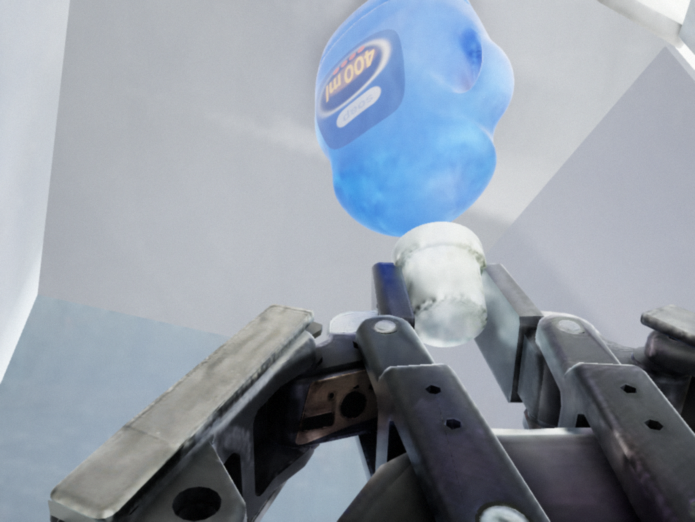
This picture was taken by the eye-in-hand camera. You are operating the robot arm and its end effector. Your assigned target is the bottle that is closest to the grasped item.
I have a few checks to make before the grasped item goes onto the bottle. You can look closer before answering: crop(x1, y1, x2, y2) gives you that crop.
crop(300, 110, 540, 350)
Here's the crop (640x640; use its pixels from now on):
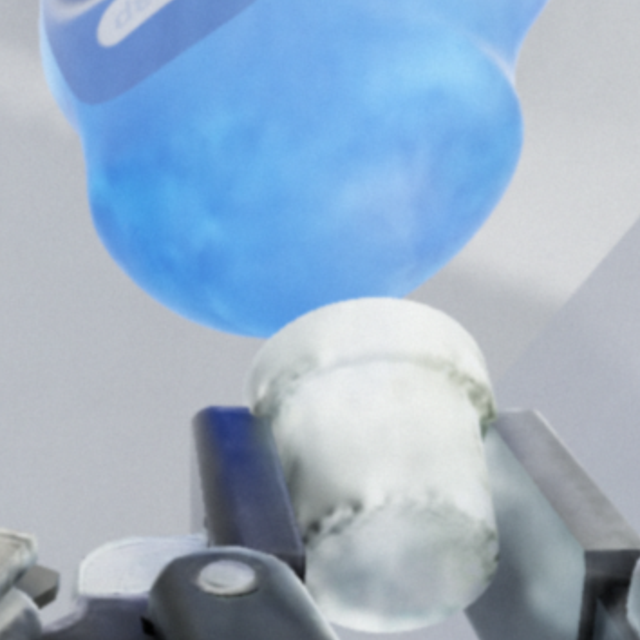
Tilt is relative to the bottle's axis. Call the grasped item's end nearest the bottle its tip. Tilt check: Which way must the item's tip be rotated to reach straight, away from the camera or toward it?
The tip must be rotated 4.4° toward the camera.
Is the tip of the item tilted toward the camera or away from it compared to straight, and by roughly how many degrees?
Away from the camera, 4.4°
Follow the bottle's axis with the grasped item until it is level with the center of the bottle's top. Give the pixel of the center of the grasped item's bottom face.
(335, 250)
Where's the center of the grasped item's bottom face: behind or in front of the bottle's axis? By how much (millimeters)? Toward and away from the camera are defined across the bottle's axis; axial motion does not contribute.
In front, 3.3 mm
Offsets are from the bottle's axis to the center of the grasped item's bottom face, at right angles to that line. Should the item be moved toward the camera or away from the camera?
away from the camera
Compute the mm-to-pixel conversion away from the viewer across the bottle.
6.3
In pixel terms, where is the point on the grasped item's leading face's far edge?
(379, 473)
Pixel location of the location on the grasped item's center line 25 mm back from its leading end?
(396, 571)
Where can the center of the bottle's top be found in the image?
(340, 270)
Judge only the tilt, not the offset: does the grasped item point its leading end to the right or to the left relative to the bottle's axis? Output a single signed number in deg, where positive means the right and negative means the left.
0.5
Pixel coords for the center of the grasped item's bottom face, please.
(363, 390)
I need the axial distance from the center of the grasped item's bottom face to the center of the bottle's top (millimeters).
22.0 mm
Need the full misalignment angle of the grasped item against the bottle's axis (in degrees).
4.5°
